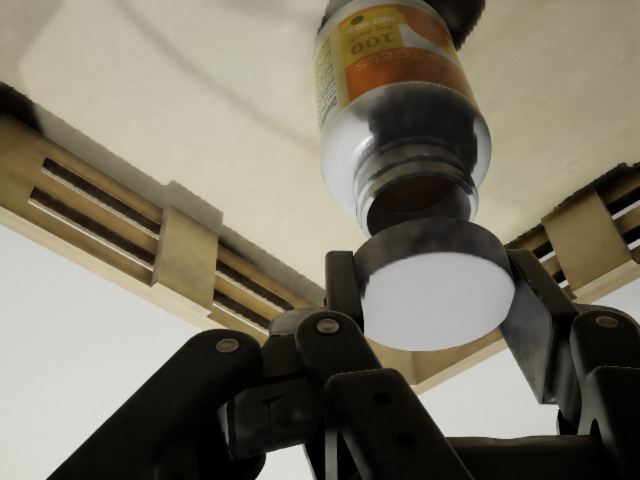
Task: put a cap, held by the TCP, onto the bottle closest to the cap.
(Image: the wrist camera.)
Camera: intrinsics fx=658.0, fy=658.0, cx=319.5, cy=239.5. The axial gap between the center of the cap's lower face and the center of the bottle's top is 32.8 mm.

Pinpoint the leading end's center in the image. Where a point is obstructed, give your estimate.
(426, 272)

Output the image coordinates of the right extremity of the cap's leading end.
(507, 257)

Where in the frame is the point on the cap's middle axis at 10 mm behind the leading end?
(431, 303)

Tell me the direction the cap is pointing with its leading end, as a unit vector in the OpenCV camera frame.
[-0.02, -0.74, 0.67]

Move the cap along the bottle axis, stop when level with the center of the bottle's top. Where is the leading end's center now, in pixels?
(407, 189)

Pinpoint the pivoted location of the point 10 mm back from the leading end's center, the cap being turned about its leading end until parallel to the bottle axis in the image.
(433, 302)

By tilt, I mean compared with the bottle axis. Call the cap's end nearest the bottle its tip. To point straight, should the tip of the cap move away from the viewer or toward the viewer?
away

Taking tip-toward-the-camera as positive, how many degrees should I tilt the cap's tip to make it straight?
-3 degrees

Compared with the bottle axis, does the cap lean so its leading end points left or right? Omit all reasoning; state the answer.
Right

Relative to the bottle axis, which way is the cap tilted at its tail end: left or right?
Left

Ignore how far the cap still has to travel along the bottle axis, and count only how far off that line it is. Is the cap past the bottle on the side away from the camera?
No

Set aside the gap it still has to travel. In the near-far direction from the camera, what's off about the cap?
It's too near the camera.

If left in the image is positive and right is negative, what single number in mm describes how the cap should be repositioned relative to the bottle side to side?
-1 mm
